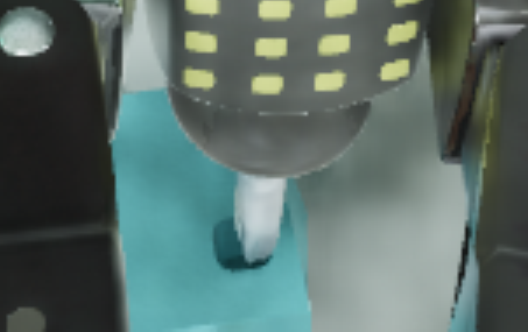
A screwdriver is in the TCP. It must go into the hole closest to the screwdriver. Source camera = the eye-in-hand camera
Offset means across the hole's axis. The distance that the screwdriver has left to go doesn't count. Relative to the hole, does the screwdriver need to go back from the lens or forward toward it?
Back from the lens, 2.5 mm.
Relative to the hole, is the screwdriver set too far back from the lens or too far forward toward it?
Too far forward toward the lens, 2.5 mm.
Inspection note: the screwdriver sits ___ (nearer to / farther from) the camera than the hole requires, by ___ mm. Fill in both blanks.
Nearer to, 2.5 mm
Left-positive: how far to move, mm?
1.6 mm
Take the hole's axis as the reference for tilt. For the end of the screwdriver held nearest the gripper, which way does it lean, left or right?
right
